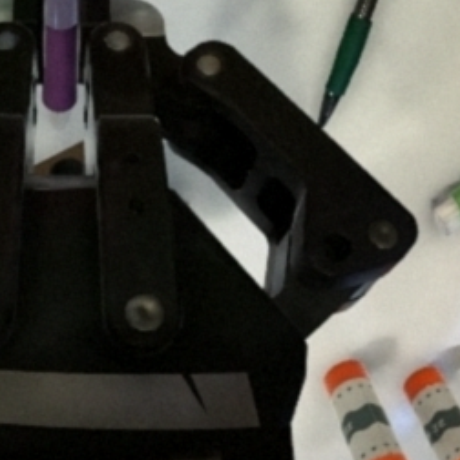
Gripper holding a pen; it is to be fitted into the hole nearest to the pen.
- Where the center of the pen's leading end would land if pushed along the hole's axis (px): (66, 176)
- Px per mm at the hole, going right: 2.7
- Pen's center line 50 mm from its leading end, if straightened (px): (42, 11)
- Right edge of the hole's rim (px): (84, 168)
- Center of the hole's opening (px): (67, 171)
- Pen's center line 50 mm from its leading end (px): (60, 24)
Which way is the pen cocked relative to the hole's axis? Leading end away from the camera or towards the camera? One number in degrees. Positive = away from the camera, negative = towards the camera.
8
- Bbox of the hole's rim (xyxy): [51, 158, 84, 184]
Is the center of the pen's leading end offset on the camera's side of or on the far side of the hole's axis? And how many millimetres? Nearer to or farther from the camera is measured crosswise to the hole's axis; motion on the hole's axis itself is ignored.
Camera's side, 2.6 mm
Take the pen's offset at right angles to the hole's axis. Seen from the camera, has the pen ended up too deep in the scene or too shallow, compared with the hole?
Too shallow
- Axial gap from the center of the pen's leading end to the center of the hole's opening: 28.5 mm
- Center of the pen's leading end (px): (58, 126)
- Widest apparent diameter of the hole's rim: 33 px
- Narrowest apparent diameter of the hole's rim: 25 px
